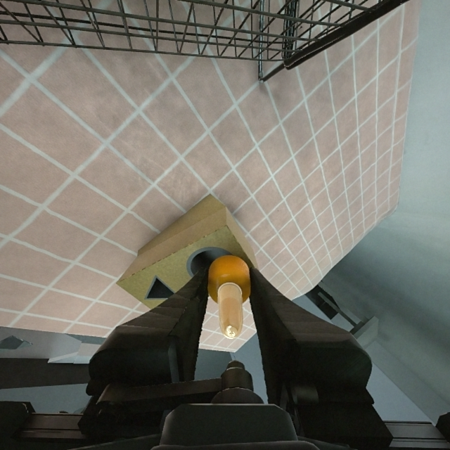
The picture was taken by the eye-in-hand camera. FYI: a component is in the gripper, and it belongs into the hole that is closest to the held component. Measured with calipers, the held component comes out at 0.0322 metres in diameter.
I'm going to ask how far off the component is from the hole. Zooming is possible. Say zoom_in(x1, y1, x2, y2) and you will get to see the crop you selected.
zoom_in(140, 190, 340, 390)
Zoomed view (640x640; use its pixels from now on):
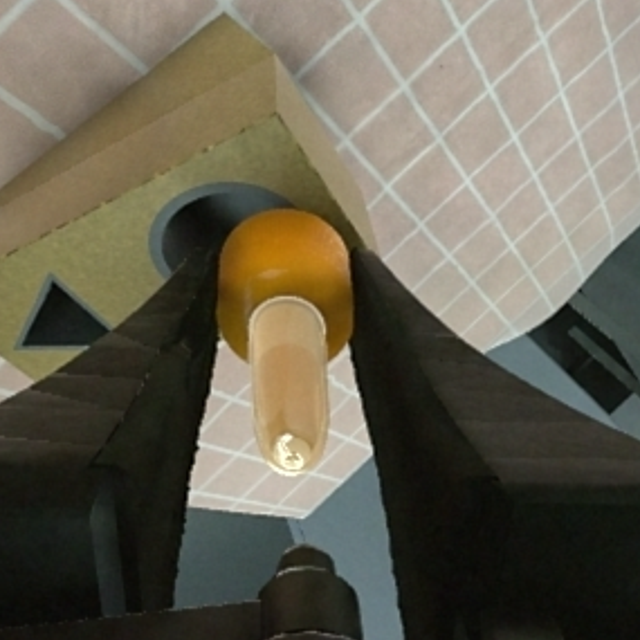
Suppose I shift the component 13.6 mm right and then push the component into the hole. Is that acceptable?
No. That move goes the wrong way. Swing the component's tail end 12° farther from the camera, pivoting on its leading end. Shift the component 13.6 mm left. Then slide it straight in.
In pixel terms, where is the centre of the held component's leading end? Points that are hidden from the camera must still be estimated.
(283, 265)
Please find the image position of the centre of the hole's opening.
(231, 249)
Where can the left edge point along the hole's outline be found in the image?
(161, 247)
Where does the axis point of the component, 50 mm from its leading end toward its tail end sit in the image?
(295, 461)
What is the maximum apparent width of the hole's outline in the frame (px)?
141 px
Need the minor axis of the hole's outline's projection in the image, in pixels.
105 px
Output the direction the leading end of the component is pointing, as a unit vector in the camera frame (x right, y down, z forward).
[-0.01, -0.27, 0.96]
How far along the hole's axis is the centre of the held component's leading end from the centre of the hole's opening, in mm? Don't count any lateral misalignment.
6.5 mm
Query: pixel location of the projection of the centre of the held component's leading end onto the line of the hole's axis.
(229, 267)
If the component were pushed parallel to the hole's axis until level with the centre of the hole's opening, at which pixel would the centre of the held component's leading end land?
(283, 246)
